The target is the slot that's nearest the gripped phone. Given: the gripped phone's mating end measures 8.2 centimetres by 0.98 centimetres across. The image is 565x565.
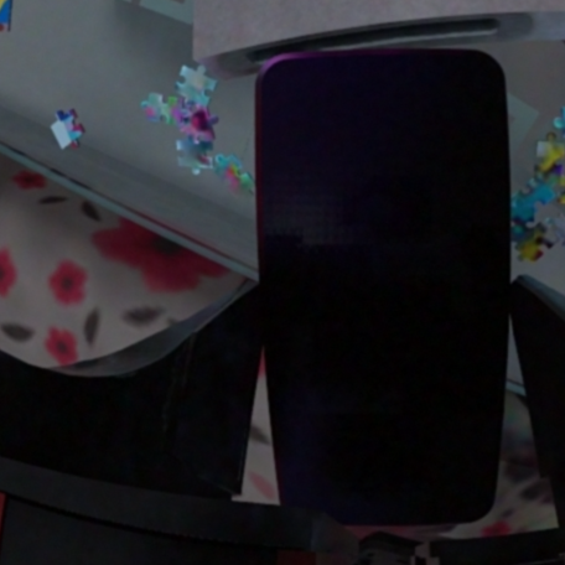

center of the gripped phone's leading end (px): [380, 50]
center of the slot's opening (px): [370, 38]
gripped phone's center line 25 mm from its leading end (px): [382, 123]
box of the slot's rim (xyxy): [246, 19, 499, 64]
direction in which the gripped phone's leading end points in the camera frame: [-0.02, -0.99, -0.10]
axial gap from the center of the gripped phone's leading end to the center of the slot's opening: 4.2 mm
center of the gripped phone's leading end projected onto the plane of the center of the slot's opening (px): [378, 39]
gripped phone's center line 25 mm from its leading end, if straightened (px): [387, 122]
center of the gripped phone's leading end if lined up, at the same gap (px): [372, 49]

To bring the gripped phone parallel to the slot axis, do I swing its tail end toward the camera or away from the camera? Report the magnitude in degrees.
toward, 3.5 degrees

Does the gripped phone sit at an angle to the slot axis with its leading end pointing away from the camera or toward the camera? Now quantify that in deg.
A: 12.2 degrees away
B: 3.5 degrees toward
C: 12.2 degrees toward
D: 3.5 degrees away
B

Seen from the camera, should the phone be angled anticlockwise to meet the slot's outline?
Yes

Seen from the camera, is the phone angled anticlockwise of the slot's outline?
No

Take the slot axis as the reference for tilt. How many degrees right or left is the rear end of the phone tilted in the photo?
4.2° left.

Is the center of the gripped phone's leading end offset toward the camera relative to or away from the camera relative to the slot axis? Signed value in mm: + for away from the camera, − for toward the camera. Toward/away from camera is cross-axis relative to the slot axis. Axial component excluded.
1.3
